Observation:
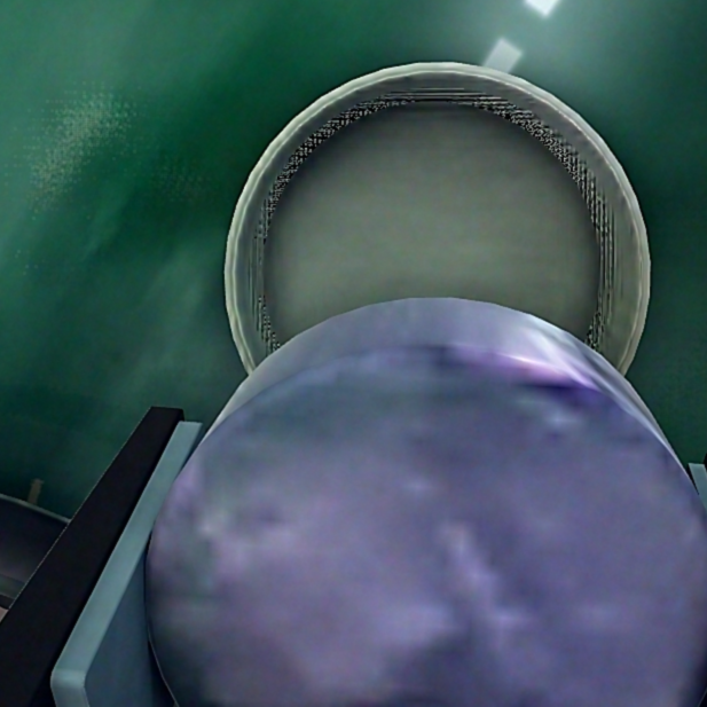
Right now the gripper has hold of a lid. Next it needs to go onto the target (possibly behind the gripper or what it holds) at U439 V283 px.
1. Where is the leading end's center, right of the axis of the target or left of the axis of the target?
left
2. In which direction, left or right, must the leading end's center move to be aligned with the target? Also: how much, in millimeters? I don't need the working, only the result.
1.1 mm right
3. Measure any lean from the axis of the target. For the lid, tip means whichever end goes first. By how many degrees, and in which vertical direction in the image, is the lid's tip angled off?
9.8° up
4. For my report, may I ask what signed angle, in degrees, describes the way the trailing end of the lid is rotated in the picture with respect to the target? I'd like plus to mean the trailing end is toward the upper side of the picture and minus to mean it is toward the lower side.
-9.8°
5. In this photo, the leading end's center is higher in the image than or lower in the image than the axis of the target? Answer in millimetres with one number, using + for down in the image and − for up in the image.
31.1
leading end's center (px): (435, 529)
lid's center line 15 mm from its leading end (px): (432, 600)
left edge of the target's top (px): (222, 284)
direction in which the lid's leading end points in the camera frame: [0.04, -0.31, 0.95]
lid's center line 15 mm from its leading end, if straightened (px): (443, 580)
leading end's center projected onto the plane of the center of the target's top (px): (430, 502)
